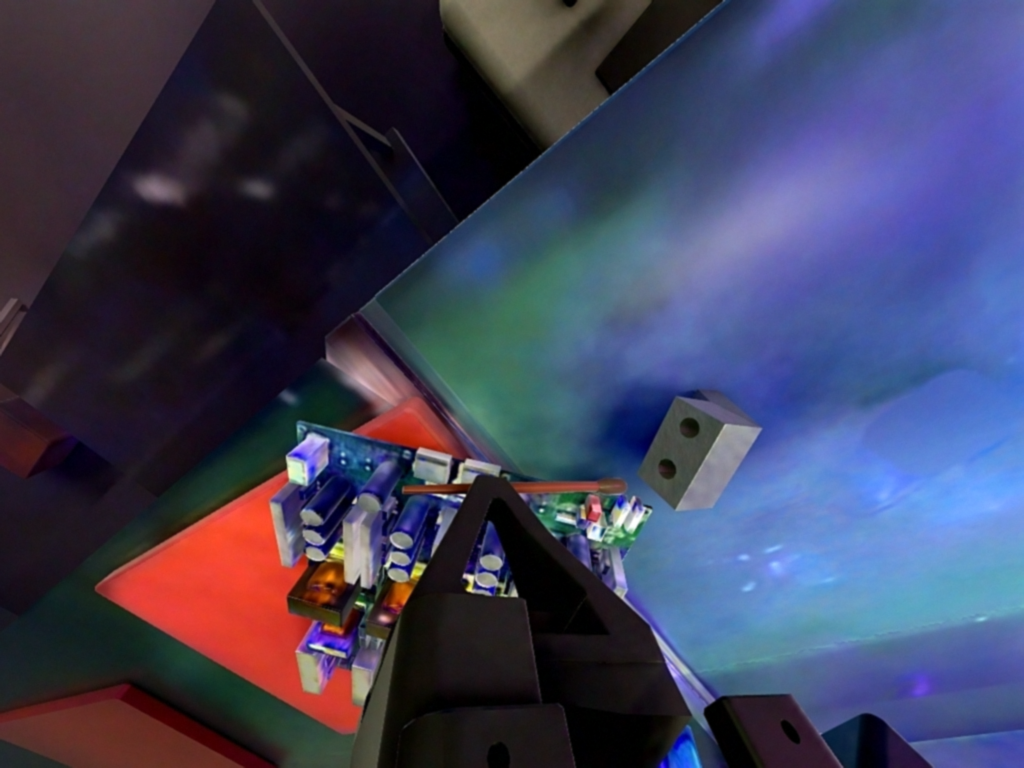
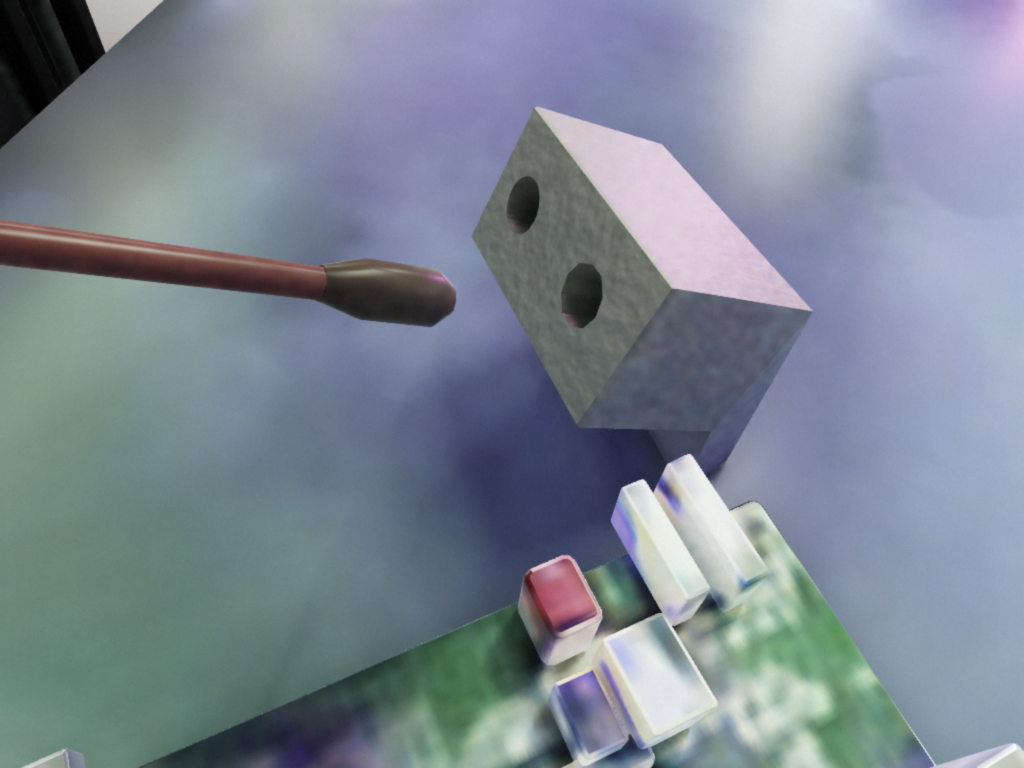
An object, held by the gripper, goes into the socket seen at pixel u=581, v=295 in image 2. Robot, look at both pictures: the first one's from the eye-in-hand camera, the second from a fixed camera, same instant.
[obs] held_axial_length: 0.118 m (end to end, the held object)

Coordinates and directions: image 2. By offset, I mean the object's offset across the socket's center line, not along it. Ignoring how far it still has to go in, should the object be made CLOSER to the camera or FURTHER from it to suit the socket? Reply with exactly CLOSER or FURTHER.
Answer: FURTHER

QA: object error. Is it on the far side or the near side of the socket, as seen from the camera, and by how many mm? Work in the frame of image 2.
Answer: Near side, 9.4 mm

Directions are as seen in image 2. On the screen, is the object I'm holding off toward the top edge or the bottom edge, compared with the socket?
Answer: bottom

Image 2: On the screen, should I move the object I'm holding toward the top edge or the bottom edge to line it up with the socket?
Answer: top

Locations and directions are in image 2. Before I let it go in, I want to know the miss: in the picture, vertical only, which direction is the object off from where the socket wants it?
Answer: Down
